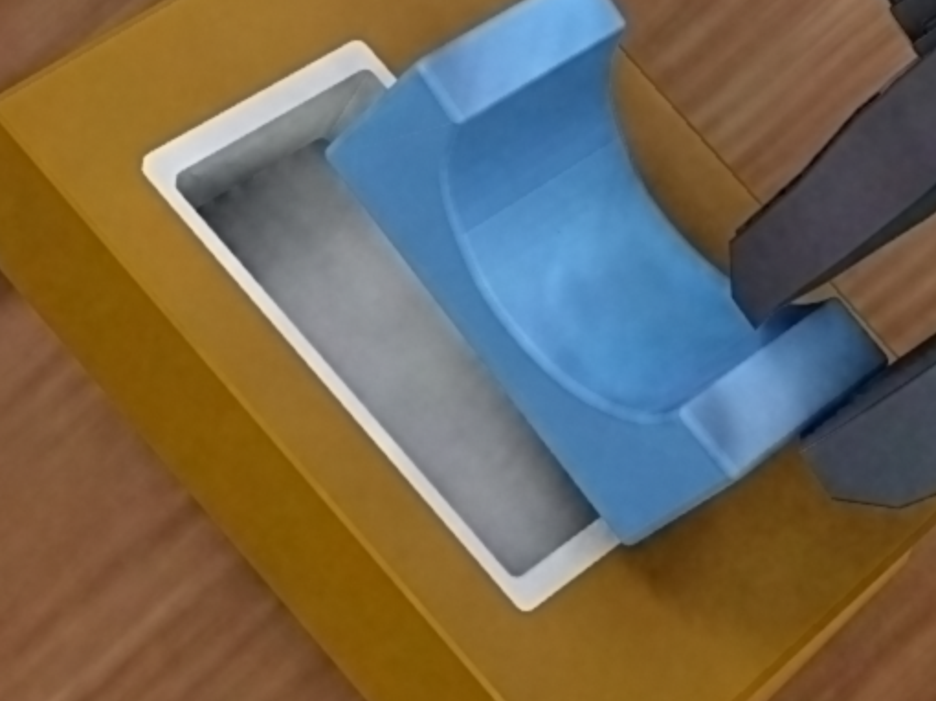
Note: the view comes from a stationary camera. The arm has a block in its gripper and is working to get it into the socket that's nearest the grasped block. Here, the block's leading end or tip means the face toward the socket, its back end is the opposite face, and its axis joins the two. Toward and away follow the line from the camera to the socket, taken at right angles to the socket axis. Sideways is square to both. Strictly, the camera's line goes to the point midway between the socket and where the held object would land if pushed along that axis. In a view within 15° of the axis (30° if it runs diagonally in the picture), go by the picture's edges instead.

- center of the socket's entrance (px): [438, 313]
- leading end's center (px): [552, 297]
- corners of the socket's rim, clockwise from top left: [168, 179], [361, 59], [697, 442], [520, 588]
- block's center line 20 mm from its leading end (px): [623, 239]
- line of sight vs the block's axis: 34°
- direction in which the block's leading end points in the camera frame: [-0.49, 0.41, 0.77]
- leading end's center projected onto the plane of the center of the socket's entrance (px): [518, 339]
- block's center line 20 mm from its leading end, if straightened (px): [613, 223]

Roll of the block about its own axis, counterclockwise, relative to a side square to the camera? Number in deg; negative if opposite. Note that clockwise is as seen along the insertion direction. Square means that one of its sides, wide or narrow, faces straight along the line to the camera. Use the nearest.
-3

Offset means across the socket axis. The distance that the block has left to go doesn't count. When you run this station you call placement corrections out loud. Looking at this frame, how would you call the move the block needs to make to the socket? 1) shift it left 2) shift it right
1

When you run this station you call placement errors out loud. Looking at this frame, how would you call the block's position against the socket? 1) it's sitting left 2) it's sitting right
2

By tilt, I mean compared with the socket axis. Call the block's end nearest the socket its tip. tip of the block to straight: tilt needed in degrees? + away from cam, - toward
-3°

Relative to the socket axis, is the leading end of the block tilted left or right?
left

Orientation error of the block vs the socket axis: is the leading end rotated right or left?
left
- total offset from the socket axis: 11.2 mm
